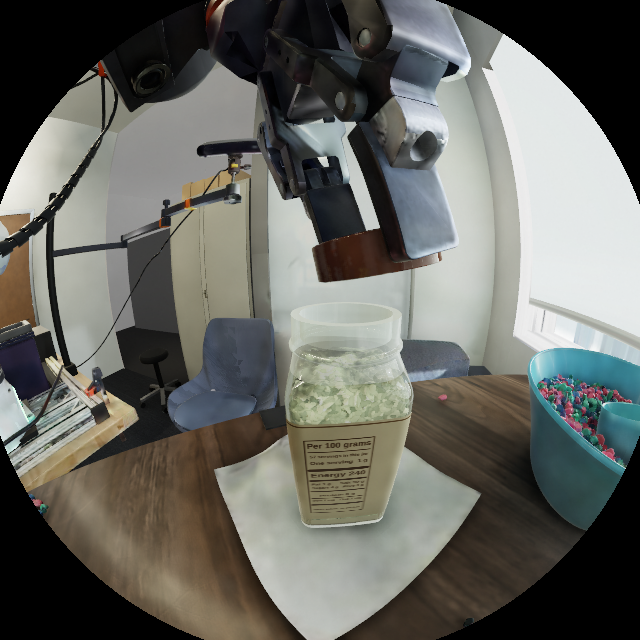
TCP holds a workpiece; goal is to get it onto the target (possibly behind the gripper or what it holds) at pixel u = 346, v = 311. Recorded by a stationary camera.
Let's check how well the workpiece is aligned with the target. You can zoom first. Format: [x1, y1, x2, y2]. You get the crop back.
[240, 120, 540, 420]
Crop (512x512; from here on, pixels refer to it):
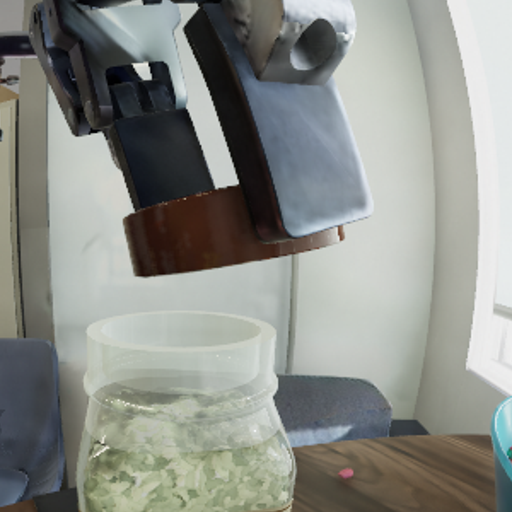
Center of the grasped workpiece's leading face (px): x=239, y=254
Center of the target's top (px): x=181, y=326
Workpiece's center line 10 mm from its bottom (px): x=229, y=207
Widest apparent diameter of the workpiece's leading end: 214 px
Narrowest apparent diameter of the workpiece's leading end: 18 px
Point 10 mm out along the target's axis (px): x=181, y=276
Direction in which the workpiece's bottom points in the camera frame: [0.22, 0.95, 0.24]
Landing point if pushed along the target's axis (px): x=238, y=321
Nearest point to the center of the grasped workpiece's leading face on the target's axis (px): x=181, y=254
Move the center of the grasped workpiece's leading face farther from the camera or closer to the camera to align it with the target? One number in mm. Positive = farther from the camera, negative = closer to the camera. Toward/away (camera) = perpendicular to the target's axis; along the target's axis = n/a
-6.5
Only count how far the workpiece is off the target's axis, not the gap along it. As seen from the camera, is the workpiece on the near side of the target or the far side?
far
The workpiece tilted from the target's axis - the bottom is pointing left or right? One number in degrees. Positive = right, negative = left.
11
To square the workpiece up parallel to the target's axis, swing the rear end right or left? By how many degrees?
11° right
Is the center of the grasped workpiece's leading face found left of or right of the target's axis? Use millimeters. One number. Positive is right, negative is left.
11.7
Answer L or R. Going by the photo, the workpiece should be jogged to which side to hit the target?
L
